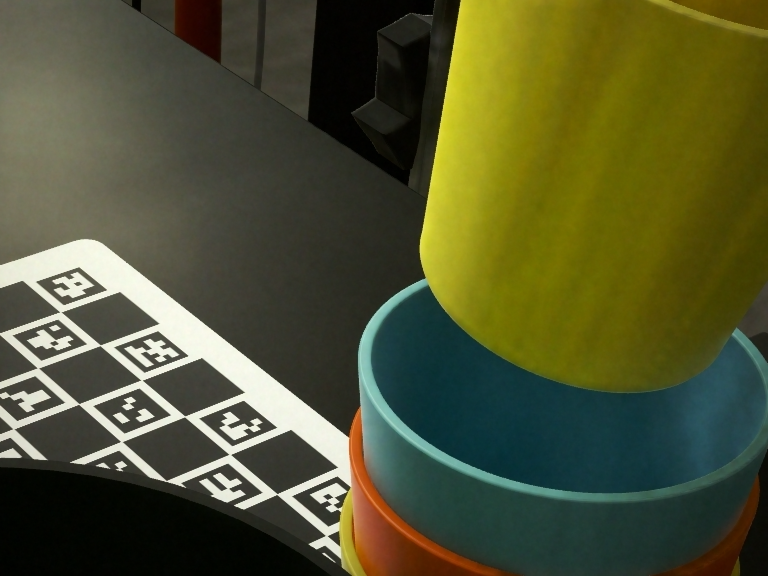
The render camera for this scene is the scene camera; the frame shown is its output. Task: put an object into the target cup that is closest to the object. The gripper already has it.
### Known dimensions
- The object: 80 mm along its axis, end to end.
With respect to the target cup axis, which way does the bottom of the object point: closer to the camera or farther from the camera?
Farther
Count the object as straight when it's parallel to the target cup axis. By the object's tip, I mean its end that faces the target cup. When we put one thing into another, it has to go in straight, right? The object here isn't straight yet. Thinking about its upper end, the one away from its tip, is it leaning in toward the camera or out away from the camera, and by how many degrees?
In toward the camera, 4 degrees.
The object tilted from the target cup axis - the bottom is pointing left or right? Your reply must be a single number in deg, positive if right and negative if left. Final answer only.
-10
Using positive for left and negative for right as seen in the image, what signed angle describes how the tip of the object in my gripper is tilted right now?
10°
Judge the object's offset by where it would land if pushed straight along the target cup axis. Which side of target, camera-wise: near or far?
Far.
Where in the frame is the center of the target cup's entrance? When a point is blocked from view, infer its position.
[568, 370]
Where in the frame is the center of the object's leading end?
[571, 290]
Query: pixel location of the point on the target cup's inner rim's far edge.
[583, 268]
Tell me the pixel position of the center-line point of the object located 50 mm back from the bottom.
[660, 63]
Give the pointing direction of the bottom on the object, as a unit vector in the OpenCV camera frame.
[-0.25, 0.76, 0.60]
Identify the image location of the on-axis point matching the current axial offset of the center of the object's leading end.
[579, 300]
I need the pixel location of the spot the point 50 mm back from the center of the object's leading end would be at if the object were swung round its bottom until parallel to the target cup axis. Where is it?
[609, 41]
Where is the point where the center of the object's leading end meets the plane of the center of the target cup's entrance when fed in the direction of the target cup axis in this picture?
[560, 360]
